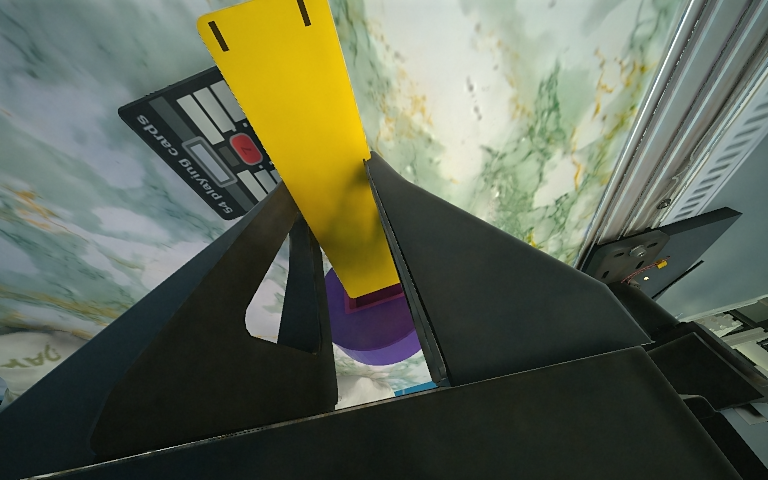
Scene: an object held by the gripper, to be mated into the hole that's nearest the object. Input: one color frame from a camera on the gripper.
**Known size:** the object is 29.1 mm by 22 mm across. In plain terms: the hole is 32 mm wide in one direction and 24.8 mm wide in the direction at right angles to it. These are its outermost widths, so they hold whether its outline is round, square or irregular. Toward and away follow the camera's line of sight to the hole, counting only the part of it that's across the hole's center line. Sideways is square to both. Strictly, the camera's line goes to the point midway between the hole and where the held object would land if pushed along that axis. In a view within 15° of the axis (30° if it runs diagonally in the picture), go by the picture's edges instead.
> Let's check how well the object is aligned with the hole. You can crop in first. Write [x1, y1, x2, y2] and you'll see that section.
[180, 10, 520, 350]
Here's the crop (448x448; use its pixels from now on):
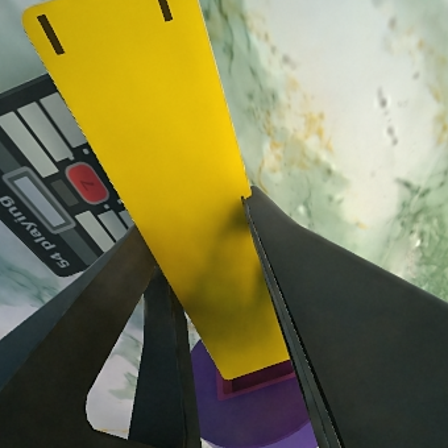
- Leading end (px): (255, 349)
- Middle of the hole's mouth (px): (254, 360)
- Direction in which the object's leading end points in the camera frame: [0.23, 0.73, 0.64]
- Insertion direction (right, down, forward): [0.30, 0.69, 0.66]
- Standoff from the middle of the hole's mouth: 13.4 mm
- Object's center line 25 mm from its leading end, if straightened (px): (232, 308)
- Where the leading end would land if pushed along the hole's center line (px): (265, 367)
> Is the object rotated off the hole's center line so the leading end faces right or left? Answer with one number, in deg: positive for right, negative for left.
-5
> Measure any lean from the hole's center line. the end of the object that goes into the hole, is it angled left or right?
left
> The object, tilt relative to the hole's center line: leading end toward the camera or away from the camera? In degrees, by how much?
Toward, 1°
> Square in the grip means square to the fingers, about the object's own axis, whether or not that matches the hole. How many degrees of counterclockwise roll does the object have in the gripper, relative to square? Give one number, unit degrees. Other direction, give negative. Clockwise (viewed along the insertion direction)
6
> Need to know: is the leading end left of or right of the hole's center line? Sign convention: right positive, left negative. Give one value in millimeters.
2.6
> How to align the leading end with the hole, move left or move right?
Left
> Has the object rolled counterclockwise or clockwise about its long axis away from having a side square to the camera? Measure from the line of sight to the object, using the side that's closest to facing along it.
Clockwise
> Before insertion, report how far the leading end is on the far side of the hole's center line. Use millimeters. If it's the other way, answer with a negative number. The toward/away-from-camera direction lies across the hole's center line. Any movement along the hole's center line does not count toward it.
-6.4
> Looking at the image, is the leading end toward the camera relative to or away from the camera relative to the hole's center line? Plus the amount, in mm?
Toward, 6.4 mm
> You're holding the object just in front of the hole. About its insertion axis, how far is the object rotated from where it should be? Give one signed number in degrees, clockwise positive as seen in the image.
-4°
